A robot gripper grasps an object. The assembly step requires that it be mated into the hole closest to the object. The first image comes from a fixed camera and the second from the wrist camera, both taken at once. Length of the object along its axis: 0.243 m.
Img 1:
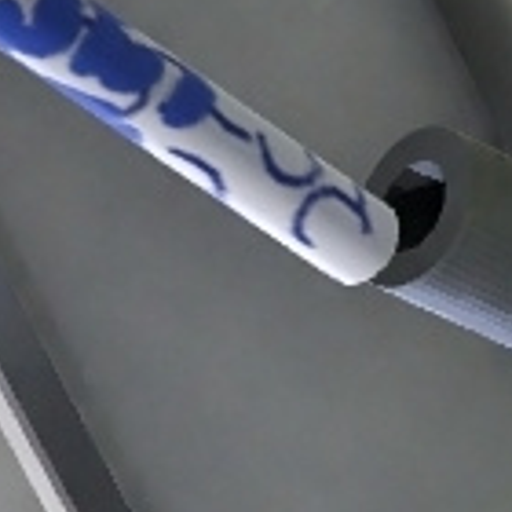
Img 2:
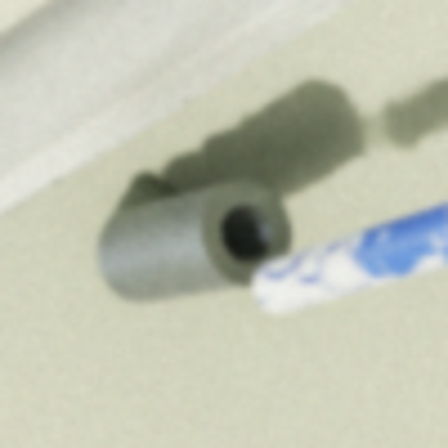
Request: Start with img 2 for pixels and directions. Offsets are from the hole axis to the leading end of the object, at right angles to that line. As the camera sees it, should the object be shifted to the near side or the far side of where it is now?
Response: the far side

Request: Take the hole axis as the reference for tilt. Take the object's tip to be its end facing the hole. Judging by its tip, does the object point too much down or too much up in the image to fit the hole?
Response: down

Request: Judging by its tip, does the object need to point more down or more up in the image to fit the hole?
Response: up

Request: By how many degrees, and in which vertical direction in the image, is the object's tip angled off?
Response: 5° down

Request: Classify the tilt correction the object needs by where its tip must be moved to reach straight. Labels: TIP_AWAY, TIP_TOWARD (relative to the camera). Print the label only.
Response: TIP_AWAY

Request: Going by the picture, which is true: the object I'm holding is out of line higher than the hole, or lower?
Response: lower
